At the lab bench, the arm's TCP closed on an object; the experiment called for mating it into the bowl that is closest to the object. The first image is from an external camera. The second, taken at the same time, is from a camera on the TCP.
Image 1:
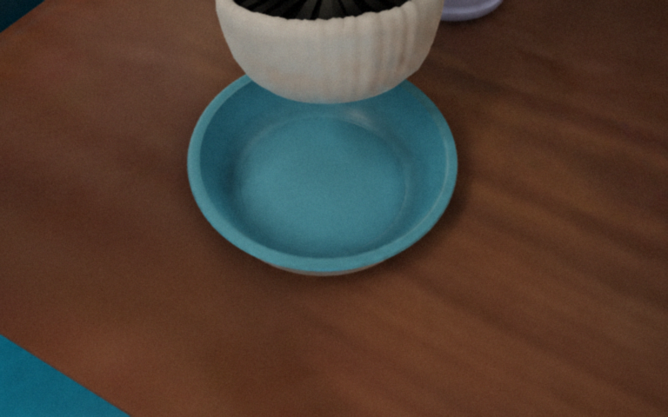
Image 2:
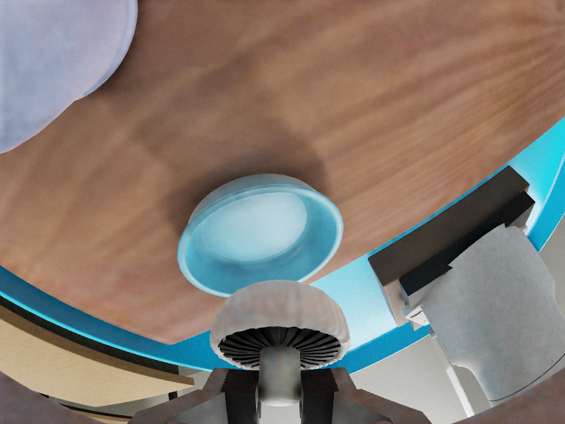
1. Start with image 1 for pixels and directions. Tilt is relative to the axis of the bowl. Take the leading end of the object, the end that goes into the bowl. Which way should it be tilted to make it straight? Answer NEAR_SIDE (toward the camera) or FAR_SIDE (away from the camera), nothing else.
FAR_SIDE
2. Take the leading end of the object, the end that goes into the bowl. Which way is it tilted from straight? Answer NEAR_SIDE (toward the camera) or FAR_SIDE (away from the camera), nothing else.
NEAR_SIDE
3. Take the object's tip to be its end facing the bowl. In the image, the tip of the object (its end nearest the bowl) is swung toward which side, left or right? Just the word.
right
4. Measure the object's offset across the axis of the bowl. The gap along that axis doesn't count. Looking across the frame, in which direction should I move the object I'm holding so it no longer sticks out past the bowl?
To the left.
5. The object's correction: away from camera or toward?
Toward the camera.
